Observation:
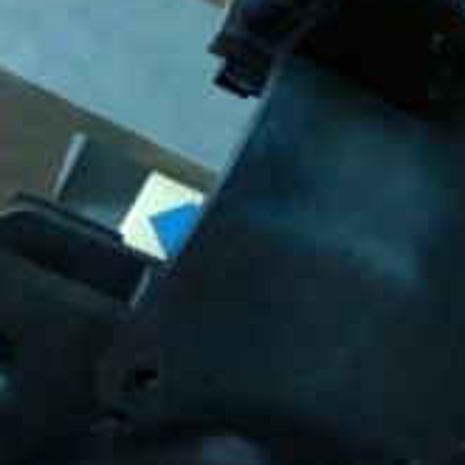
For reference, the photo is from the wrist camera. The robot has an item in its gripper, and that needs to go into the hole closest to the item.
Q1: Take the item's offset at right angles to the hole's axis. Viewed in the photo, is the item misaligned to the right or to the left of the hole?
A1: Right

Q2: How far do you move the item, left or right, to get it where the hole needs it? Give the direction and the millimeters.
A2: 22.2 mm left

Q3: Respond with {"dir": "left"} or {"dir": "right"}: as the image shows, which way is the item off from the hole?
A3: {"dir": "right"}

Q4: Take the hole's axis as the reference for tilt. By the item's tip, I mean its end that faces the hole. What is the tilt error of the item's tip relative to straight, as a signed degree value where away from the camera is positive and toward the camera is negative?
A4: -2°

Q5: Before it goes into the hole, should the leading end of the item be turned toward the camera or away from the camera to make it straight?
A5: away
